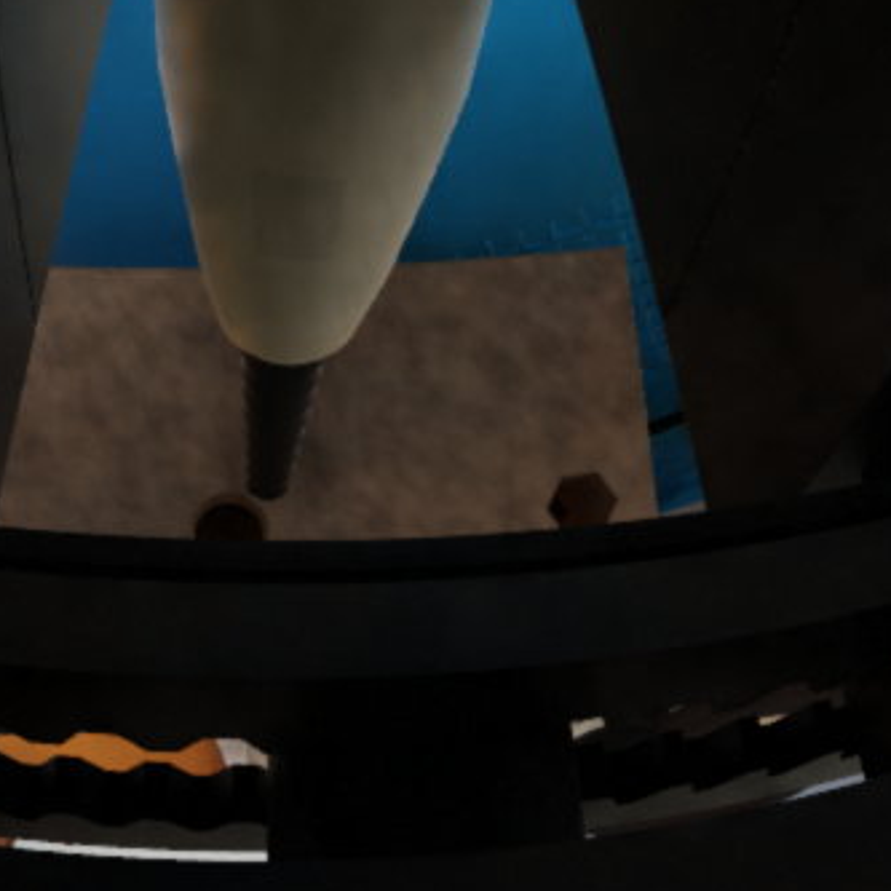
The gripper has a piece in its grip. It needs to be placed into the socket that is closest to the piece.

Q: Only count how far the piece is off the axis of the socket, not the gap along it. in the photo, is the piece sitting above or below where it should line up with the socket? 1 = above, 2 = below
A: 1
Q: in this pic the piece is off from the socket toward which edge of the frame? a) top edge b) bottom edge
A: a
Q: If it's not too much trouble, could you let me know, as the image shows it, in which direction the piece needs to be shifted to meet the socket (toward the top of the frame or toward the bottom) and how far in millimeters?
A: Toward the bottom of the frame, 6.9 mm
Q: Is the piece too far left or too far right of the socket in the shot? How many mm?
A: Right, 5.3 mm
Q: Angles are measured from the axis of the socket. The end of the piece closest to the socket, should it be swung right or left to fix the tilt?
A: It should be swung right.
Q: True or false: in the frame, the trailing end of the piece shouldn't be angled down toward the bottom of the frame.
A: False
